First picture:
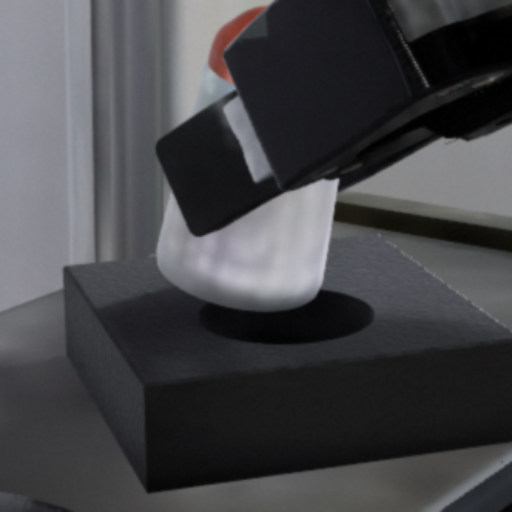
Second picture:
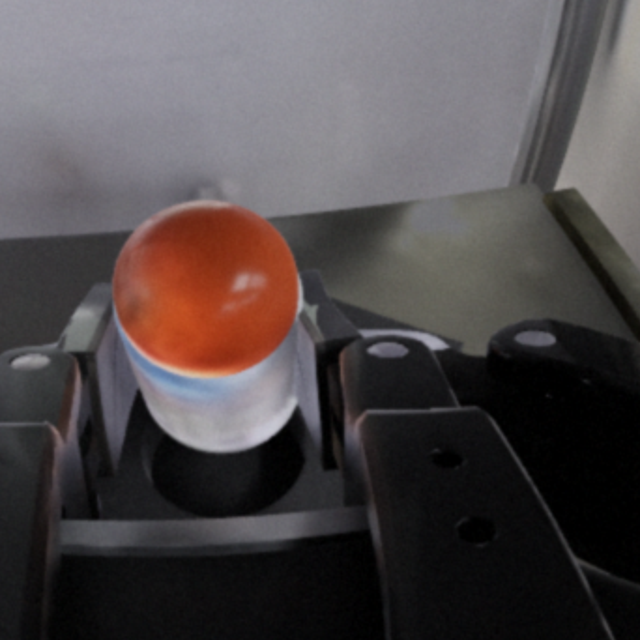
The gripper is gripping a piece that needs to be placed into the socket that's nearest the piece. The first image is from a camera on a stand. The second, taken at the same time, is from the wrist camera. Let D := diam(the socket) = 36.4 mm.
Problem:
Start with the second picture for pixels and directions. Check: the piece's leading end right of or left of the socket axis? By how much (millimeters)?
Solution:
1.9 mm right
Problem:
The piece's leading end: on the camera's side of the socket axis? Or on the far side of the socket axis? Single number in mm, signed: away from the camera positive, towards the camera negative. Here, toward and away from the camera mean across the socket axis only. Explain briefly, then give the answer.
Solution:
The second picture: lower end at (221, 380), socket at (223, 443)
The first picture: lower end at (238, 273), socket at (286, 314)
Let g be the gap along the axis, d the offset away from the second picture's camera, and s the offset to the right in the second picture
s ≈ 1.9 mm
In the second picture it looks 14.5 mm out along the axis: 0.46 g + 0.89 d - 0.01 s = 14.5
In the first picture it looks 8.8 mm out along the axis: 0.95 g + 0.17 d + 0.27 s = 8.8
Solving: g = 6.4 mm, d = 13.0 mm
Answer: +13.0
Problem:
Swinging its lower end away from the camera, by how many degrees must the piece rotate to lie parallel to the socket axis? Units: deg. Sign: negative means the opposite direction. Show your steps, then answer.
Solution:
If it were straight, the piece would be seen about 33° from end-on
It's seen about 18° from end-on
Its tail end leans 33 - 18 = 15° towards the camera, so its lower end points away from the camera
Answer: -15
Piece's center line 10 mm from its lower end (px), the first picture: (246, 230)
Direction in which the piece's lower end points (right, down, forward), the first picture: [-0.19, 0.93, 0.33]
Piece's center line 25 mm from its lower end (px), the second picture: (214, 339)
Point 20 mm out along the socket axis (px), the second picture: (215, 398)
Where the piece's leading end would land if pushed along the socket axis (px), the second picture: (223, 394)
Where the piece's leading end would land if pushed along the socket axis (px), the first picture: (238, 302)
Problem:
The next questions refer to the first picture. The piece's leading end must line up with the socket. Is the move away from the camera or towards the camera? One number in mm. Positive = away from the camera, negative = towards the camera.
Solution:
-8.8
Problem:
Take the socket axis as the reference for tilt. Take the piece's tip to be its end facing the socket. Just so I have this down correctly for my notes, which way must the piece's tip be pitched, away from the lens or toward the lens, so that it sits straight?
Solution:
Toward
